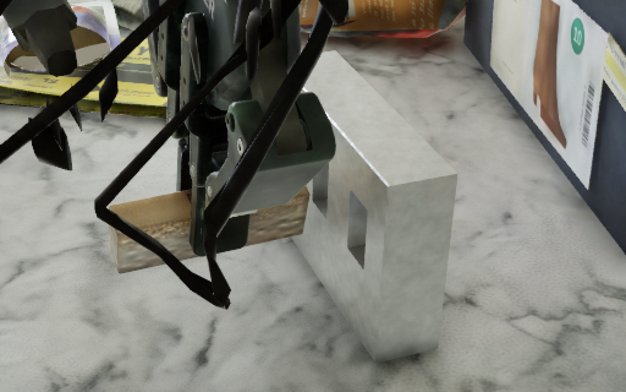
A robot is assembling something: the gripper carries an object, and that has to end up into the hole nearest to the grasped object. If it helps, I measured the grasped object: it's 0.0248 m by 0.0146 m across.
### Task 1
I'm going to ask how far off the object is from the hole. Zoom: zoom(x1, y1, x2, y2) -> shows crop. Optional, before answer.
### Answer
zoom(110, 40, 400, 330)
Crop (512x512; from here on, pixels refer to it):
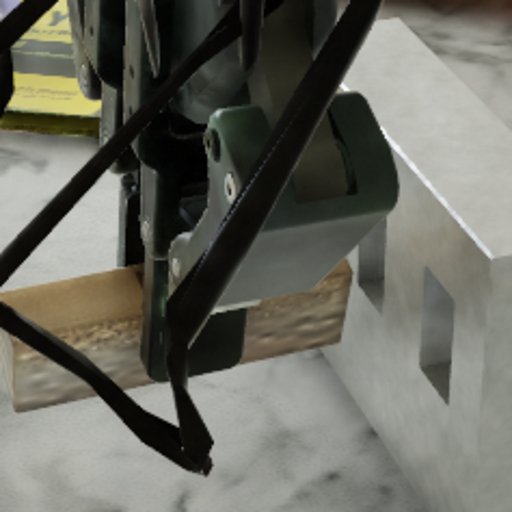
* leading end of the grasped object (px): (337, 284)
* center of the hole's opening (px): (371, 250)
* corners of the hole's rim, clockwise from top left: (360, 183), (386, 216), (382, 317), (357, 283)
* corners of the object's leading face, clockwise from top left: (332, 223), (355, 272), (341, 344), (320, 296)
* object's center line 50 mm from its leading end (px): (120, 330)
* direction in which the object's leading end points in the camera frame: [0.93, -0.19, 0.32]
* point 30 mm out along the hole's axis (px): (243, 273)

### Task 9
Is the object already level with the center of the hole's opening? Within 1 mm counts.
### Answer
no
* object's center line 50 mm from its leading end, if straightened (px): (119, 324)
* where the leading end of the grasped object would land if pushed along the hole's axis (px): (368, 279)

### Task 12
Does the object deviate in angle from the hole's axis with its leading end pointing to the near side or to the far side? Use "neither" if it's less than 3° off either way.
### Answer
neither

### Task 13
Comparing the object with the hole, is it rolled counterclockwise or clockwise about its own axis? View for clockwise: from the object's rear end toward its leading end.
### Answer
clockwise

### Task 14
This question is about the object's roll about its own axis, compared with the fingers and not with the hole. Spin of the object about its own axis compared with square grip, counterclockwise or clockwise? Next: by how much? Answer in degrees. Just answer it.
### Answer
clockwise, 7°

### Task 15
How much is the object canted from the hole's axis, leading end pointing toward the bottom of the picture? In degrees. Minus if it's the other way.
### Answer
-1

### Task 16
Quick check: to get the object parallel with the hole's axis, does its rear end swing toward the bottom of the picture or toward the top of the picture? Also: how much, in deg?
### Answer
up, 1°

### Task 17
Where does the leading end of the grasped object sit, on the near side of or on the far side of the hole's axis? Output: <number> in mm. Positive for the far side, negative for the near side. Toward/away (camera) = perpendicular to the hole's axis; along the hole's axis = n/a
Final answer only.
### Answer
5.5

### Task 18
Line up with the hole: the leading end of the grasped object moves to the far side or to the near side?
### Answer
near side
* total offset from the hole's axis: 8.2 mm
